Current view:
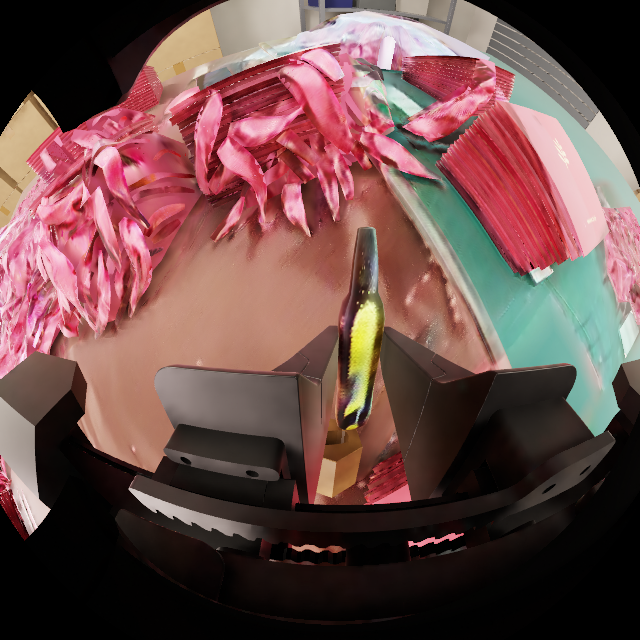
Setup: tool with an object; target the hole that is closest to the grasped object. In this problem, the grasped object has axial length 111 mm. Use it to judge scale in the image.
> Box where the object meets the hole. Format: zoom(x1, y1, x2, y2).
zoom(270, 310, 440, 480)
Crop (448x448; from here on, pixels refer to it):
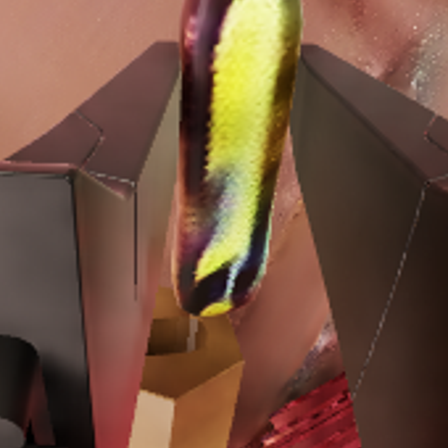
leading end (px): (213, 307)
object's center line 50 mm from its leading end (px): (232, 145)
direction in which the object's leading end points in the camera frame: [0.02, 0.85, 0.53]
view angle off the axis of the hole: 45 degrees
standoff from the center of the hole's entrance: 3.4 mm
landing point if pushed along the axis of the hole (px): (212, 318)
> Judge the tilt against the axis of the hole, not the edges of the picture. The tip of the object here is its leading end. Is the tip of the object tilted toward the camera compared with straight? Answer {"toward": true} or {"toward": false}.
{"toward": false}
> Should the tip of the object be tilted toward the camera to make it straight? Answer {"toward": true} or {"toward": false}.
{"toward": true}
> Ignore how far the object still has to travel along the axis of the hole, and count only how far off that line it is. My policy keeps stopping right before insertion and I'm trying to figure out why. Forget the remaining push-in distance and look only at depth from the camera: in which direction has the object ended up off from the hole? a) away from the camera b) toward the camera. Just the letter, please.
a
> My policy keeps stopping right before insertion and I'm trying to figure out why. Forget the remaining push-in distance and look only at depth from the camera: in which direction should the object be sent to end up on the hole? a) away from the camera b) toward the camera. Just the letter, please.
b
